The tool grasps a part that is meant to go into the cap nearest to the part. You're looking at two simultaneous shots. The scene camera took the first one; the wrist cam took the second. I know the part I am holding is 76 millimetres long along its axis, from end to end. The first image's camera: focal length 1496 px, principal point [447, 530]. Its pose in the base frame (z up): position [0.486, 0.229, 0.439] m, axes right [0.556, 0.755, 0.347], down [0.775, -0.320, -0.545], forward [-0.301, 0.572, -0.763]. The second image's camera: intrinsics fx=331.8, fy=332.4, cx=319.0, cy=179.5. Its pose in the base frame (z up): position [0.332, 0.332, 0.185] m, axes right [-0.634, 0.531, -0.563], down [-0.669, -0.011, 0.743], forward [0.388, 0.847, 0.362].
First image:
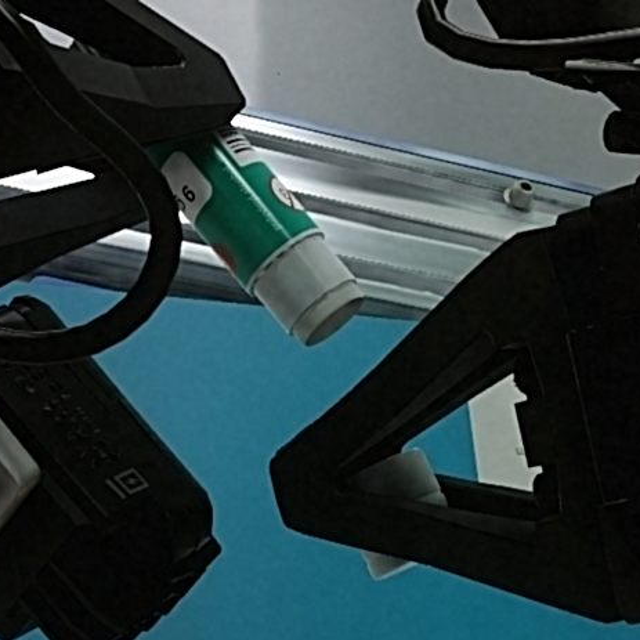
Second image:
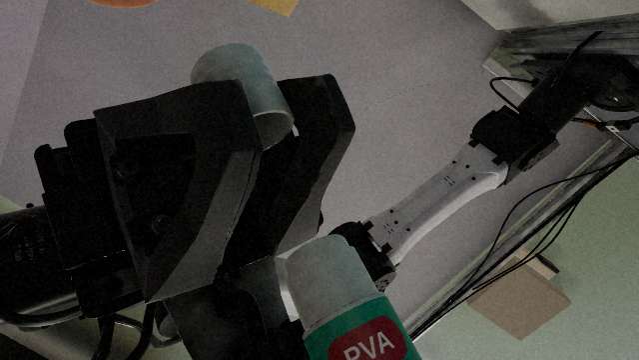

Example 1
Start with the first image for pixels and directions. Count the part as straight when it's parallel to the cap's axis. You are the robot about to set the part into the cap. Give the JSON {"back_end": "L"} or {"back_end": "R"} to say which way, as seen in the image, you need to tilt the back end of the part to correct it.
{"back_end": "R"}
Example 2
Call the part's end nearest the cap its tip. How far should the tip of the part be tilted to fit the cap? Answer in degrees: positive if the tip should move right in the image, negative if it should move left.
-14°
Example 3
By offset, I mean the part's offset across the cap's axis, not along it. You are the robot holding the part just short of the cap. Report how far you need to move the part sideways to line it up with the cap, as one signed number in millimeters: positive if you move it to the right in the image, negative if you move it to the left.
-5 mm
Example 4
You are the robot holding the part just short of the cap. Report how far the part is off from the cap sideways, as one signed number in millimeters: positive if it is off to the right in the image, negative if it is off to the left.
+5 mm
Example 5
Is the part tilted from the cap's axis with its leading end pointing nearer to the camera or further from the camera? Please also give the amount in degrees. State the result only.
0°
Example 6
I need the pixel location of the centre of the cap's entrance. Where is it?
[376, 469]
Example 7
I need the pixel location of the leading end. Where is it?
[335, 323]
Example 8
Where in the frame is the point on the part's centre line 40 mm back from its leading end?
[210, 172]
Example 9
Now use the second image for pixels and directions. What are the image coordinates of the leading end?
[313, 251]
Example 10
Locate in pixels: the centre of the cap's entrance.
[257, 135]
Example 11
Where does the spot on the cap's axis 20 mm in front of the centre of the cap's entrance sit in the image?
[292, 208]
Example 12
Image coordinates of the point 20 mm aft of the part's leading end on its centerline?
[354, 337]
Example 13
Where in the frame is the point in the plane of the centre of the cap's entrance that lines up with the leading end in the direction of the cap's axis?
[262, 143]
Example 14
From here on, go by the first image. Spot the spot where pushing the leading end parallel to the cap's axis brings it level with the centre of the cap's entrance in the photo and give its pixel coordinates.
[400, 458]
